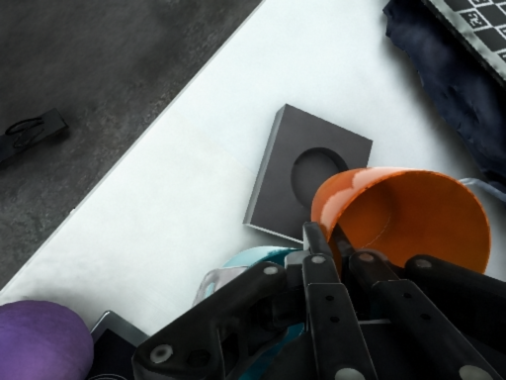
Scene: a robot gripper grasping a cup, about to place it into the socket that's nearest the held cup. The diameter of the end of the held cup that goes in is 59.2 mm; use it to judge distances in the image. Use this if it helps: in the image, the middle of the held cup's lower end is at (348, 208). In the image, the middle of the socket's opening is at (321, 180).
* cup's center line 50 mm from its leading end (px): (380, 233)
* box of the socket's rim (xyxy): [290, 147, 351, 213]
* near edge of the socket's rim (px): (291, 185)
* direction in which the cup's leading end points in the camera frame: [-0.07, -0.22, 0.97]
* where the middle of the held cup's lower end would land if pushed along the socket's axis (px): (303, 211)
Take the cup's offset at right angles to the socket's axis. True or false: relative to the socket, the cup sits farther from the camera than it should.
False
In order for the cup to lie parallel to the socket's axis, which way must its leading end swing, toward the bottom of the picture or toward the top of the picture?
down
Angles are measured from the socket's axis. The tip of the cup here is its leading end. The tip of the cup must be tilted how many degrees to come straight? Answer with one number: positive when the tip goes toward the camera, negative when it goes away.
+15°
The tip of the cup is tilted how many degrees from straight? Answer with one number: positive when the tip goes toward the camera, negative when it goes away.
-15°
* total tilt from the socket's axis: 22°
